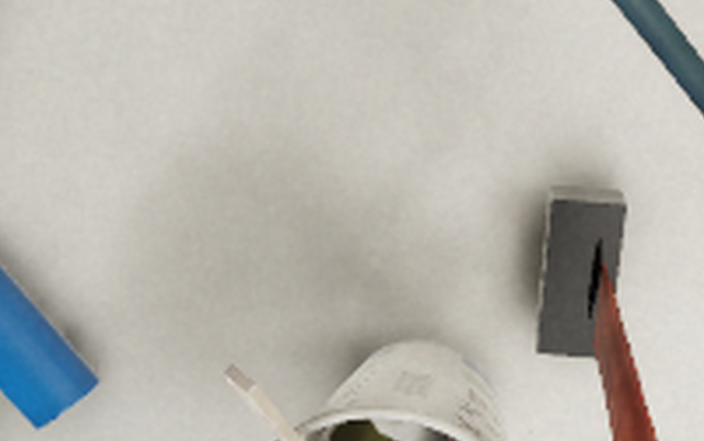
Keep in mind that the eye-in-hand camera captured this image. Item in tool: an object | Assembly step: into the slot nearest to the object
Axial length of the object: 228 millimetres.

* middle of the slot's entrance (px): (595, 280)
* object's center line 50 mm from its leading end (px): (610, 349)
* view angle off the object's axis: 15°
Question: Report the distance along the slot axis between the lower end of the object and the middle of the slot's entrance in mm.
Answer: Can't tell exactly from nearly end-on: about 1 to 40 mm. A side view would settle it.
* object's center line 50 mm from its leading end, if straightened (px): (608, 351)
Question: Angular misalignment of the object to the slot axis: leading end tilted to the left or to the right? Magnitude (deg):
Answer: left, 1°
